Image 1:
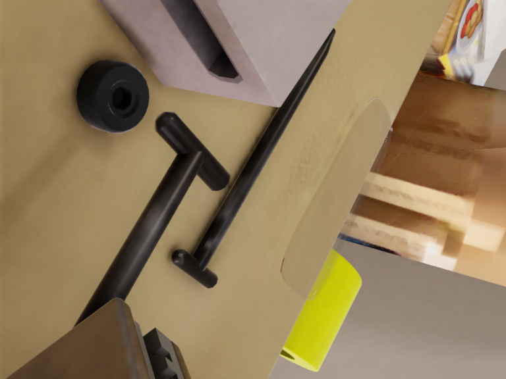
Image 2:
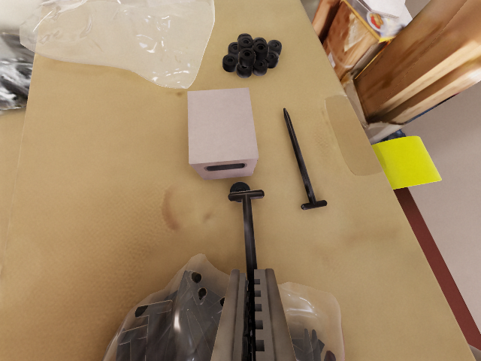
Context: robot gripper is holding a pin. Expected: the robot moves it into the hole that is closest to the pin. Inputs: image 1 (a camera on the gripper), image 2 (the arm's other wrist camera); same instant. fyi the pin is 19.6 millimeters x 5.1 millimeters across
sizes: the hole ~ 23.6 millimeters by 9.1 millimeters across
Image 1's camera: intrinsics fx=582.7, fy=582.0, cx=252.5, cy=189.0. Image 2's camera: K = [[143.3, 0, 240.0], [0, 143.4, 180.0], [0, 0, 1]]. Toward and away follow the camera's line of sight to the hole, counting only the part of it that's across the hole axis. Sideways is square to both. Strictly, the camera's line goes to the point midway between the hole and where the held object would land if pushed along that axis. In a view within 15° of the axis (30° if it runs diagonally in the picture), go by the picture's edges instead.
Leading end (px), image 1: [199, 143]
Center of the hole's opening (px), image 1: [198, 34]
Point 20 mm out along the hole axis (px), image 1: [138, 112]
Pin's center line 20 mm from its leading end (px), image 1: [147, 231]
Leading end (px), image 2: [245, 191]
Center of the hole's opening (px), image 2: [225, 167]
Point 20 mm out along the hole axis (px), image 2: [228, 199]
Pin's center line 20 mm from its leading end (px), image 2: [248, 229]
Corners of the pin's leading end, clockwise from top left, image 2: [227, 192], [263, 187], [263, 190], [229, 194]
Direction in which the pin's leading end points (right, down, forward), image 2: [-0.06, -0.92, 0.40]
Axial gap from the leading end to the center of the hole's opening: 0.0174 m
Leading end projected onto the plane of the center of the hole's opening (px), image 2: [242, 161]
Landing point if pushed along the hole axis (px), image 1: [247, 75]
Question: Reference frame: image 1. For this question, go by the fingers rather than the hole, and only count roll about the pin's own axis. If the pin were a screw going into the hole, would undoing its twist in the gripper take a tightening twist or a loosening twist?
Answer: It would take a tightening twist of 2.9 degrees.
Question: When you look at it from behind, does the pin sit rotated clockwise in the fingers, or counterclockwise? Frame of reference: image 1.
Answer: counterclockwise
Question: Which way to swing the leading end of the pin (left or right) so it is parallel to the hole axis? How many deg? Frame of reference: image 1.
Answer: 3.9° right
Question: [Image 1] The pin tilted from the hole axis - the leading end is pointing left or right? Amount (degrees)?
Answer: 3.9° left
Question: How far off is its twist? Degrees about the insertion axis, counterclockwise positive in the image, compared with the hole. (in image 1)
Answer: +10.2
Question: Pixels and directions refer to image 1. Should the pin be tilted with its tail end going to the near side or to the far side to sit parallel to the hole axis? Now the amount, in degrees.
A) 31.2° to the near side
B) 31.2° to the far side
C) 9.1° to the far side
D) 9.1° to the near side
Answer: C
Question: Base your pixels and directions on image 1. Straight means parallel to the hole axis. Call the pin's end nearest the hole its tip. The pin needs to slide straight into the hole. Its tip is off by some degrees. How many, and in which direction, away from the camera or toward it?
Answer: 9.1 degrees, away from the camera.
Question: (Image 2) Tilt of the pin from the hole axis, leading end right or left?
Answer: Right
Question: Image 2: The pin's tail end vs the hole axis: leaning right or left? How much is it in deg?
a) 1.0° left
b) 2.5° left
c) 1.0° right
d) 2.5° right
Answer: b
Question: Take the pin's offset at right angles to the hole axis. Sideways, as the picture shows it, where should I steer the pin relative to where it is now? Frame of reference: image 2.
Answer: Further left
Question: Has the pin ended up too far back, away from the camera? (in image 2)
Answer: No
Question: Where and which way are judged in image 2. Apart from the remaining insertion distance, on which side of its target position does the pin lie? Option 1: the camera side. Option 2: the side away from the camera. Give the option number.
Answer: 1
